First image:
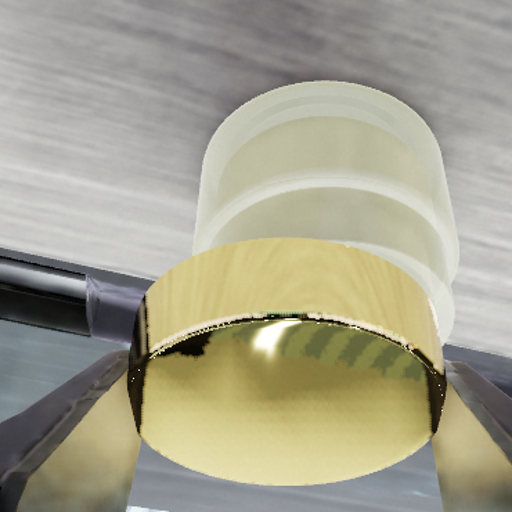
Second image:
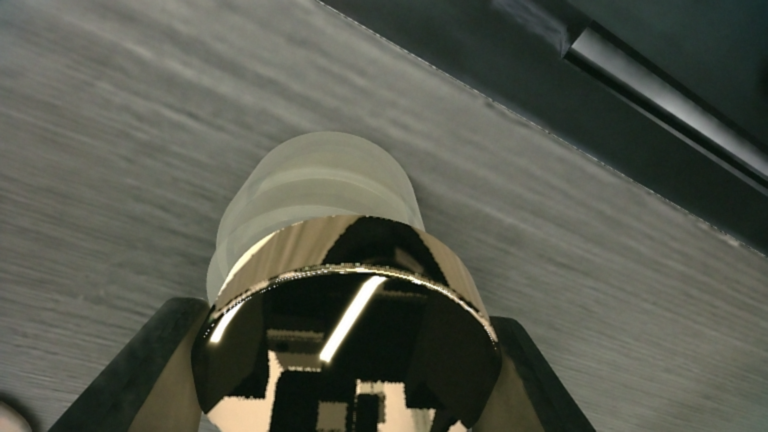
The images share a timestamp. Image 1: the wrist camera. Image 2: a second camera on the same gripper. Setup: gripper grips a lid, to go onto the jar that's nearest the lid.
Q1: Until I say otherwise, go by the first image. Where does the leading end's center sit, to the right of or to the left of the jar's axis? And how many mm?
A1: 8 mm left

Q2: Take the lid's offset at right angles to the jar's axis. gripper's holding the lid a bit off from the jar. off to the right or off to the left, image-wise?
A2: to the left

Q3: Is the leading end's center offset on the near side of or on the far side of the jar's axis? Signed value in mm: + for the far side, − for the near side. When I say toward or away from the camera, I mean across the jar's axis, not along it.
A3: -2

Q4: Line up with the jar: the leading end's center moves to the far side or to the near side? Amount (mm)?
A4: 2 mm to the far side

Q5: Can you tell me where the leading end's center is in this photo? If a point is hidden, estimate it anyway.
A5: [286, 337]

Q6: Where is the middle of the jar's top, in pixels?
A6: [327, 324]

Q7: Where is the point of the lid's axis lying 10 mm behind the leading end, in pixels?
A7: [286, 385]

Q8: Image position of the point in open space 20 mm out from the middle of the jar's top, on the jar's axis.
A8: [331, 420]

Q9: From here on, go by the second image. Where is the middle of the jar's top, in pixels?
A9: [318, 301]

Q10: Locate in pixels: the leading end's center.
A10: [352, 325]

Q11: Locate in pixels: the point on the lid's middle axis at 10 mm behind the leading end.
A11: [351, 364]

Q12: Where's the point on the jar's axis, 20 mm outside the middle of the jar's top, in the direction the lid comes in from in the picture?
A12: [305, 381]

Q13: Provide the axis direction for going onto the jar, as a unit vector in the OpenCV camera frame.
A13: [-0.05, -0.49, 0.87]

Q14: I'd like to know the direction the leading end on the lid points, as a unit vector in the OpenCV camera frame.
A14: [-0.05, -0.49, 0.87]

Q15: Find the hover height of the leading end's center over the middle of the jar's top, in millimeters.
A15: 4

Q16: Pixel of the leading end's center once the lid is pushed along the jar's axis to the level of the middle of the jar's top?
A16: [353, 310]

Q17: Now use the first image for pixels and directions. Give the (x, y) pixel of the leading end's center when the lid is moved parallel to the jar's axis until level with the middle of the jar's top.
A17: [286, 318]
